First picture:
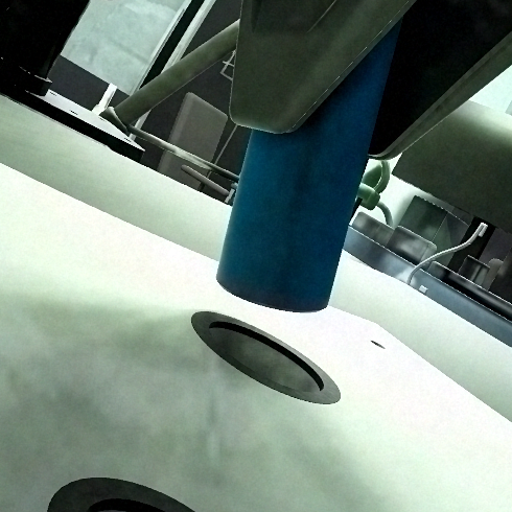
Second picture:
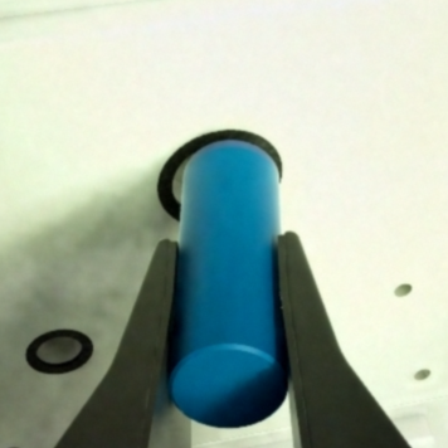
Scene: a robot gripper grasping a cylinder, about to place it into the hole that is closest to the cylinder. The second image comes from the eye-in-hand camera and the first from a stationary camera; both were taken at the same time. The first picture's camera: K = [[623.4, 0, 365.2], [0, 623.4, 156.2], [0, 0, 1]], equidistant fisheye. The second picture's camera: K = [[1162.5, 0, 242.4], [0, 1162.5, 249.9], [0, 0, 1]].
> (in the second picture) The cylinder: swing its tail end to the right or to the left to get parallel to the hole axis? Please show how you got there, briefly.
Leading end at [231, 178]
30 mm back along its center line: [230, 296]
If it were straight, that would be at [277, 308]
The difference has a component of 40.1 px to the left
At about 6.77 px/mm, that's 40.1 / 6.77 = 5.9 mm
Its tail end leans asin(5.9 / 30) = 11° that way, so its leading end points to the right
Answer: right
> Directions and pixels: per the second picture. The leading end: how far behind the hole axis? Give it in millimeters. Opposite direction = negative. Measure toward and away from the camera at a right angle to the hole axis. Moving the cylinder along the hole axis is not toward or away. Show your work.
The second picture: leading end at [231, 178], hole at [220, 180]
The first picture: leading end at [270, 294], hole at [266, 355]
Let g be the gap along the axis, d the offset away from the second picture's camera, and s the offset to the right in the second picture
s ≈ 1.8 mm
In the second picture it looks 0.2 mm out along the axis: 0.68 g + 0.73 d = 0.2
In the first picture it looks 7.8 mm out along the axis: 0.96 g - 0.16 d + 0.23 s = 7.8
Solving: g = 6.7 mm, d = -6.0 mm
Answer: -6.0
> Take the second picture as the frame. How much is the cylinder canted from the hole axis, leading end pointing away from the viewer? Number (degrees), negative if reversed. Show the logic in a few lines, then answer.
Leading end at [231, 178]
30 mm back along its center line: [230, 296]
If it were straight, that would be at [277, 308]
The difference has a component of 21.5 px toward the viewer
At about 4.43 px/mm, that's 21.5 / 4.43 = 4.9 mm
Its tail end leans asin(4.9 / 30) = 9° that way, so its leading end points away from the viewer
Answer: 9
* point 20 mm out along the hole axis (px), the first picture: [340, 225]
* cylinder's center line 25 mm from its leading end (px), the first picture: [316, 118]
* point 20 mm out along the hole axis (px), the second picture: [247, 260]
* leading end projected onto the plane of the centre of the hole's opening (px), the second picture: [222, 153]
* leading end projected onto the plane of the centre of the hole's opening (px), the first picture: [248, 334]
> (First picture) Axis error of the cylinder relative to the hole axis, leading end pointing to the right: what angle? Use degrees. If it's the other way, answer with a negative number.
14
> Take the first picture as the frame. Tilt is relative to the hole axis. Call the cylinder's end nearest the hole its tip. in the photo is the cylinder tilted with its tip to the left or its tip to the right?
right
